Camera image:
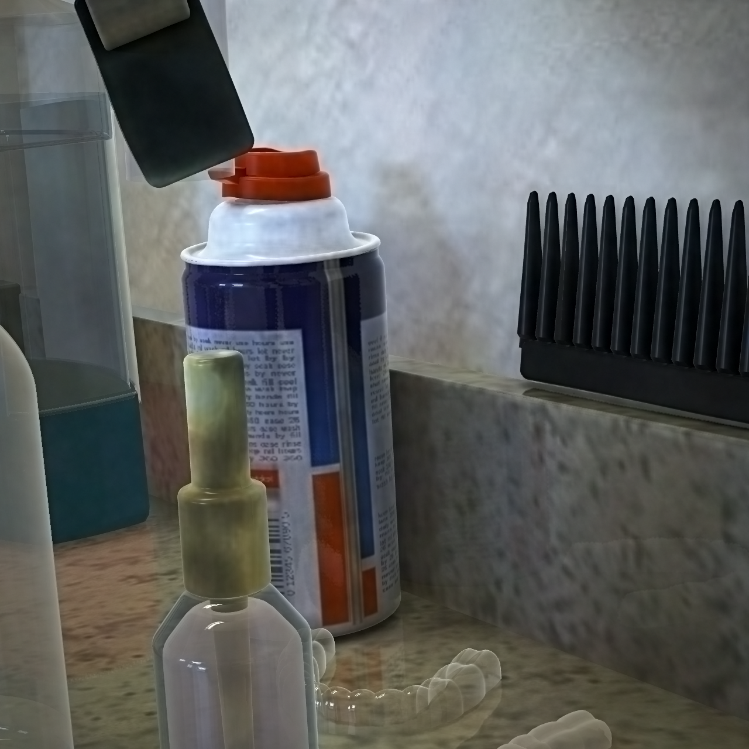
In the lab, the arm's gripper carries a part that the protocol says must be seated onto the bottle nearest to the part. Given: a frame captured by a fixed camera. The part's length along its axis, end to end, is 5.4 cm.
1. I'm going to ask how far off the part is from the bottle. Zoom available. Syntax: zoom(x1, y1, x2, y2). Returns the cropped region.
zoom(20, 60, 370, 410)
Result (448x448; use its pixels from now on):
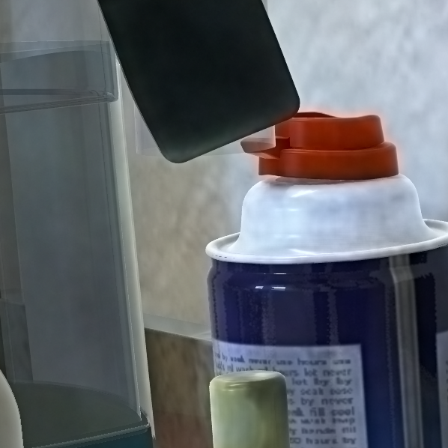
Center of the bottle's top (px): [247, 376]
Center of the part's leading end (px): [206, 149]
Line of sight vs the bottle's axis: 79 degrees
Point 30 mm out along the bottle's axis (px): [232, 184]
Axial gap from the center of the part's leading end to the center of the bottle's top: 35.8 mm
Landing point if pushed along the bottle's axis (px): [224, 380]
